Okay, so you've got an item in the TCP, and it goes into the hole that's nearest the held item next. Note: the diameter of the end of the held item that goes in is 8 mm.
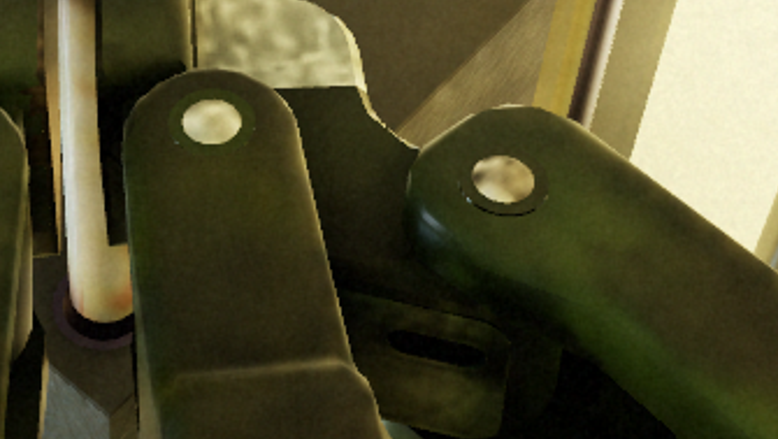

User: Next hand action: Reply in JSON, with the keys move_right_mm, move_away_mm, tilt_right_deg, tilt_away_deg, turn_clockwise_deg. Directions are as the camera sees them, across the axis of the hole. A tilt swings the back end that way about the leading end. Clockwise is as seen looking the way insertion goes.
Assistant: {"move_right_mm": -0.2, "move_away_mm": 0.3, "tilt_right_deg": 1, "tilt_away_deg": -2, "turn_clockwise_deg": 0}
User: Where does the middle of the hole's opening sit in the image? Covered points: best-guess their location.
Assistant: (105, 303)
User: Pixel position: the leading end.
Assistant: (106, 293)
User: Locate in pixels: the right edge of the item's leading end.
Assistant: (142, 292)
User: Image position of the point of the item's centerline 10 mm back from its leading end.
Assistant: (104, 236)
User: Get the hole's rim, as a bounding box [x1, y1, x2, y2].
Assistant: [63, 267, 146, 340]
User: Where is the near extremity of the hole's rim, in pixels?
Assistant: (105, 340)
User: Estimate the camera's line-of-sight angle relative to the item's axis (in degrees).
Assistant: 36
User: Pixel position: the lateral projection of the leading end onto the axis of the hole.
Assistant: (104, 291)
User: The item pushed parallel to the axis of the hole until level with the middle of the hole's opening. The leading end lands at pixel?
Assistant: (106, 305)
